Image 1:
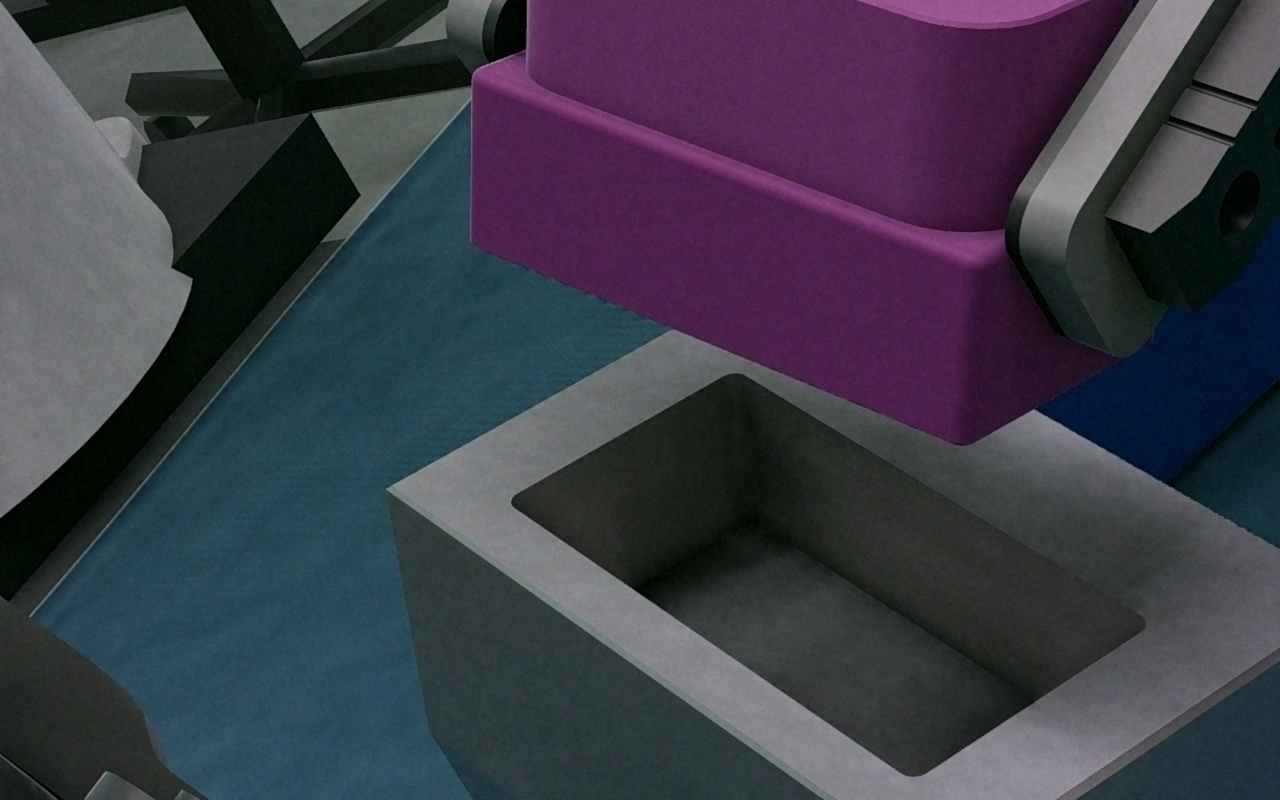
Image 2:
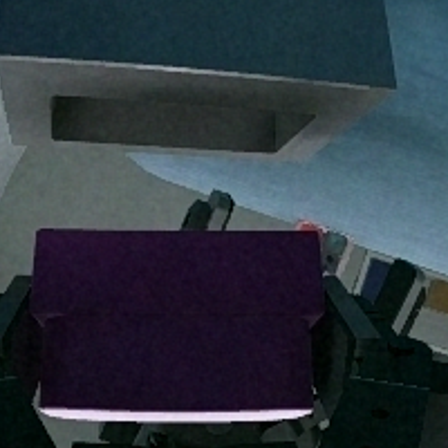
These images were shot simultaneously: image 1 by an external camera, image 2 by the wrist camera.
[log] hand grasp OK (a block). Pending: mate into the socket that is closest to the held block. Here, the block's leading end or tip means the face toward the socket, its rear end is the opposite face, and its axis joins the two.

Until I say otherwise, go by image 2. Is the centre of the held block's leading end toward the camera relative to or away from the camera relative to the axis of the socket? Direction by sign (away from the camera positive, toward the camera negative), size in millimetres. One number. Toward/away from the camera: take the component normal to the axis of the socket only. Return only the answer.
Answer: -1.6

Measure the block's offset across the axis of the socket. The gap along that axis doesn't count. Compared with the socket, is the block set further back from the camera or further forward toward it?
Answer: Further forward

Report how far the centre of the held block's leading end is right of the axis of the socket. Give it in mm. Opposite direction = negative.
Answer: 0.1

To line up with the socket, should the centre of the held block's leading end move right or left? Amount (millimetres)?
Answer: Left, 0.1 mm

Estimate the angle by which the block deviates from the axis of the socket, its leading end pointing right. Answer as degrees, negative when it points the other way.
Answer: 0

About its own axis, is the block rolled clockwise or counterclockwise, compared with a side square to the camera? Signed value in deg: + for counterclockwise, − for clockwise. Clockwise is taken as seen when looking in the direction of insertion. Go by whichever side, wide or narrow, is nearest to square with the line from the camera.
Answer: -1

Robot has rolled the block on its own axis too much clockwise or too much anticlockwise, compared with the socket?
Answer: anticlockwise

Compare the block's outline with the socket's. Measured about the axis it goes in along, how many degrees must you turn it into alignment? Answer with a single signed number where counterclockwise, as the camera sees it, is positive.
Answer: -10 degrees

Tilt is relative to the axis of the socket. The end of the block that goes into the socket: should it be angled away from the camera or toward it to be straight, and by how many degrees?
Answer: Toward the camera, 11°

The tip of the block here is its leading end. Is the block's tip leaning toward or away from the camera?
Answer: It's leaning away from the camera.
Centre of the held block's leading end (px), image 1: x=804, y=292
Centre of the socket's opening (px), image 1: x=817, y=559
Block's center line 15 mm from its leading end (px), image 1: x=811, y=151
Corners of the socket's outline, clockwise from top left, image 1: x=504, y=500, x=735, y=369, x=1154, y=623, x=913, y=782
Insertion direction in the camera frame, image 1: [0.10, 0.81, 0.58]
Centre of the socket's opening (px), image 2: x=176, y=127
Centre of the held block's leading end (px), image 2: x=176, y=253
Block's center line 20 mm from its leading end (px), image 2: x=176, y=335
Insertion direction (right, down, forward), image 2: [0.01, -0.96, 0.29]
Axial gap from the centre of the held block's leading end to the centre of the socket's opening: 32.4 mm
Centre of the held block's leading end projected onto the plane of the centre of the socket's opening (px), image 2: x=177, y=125
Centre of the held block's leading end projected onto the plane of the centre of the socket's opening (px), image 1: x=828, y=551

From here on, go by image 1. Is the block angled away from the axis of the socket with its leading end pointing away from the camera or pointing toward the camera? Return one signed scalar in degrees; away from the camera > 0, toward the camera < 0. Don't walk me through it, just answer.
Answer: -8

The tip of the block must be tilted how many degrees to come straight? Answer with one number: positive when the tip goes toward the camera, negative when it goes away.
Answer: -8°

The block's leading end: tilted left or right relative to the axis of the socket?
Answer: Left

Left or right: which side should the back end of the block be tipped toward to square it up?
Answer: Left
